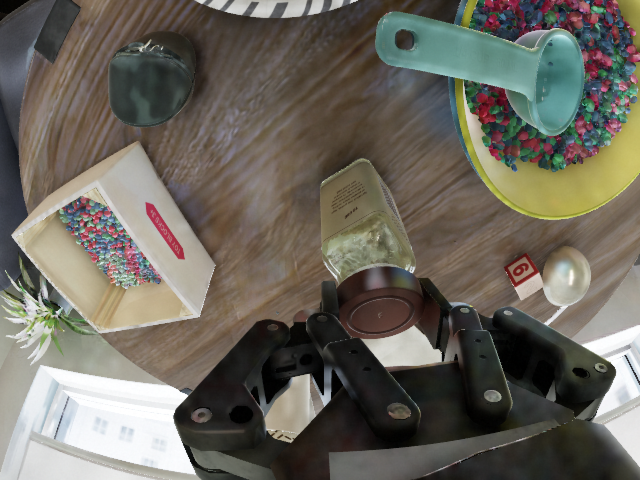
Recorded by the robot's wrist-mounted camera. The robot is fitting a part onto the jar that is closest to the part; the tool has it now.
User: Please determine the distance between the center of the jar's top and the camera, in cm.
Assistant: 16.8 cm
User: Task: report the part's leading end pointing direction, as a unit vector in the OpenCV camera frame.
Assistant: [-0.03, -0.68, 0.73]
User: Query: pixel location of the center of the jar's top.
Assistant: [376, 290]
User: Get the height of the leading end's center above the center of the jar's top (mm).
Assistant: 3.8
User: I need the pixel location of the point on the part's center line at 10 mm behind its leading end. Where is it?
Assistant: [380, 312]
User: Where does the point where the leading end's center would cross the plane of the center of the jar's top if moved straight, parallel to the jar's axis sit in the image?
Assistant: [376, 290]
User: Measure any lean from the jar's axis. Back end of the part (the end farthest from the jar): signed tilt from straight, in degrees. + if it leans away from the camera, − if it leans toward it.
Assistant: 5°
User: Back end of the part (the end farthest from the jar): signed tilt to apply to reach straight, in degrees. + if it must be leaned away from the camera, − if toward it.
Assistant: -5°
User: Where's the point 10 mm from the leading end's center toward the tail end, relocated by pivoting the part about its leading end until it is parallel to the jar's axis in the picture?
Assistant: [379, 311]
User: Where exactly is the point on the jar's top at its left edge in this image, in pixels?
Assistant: [339, 297]
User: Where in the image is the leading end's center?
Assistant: [377, 296]
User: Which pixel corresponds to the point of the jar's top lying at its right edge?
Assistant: [413, 283]
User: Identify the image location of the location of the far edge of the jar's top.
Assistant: [380, 313]
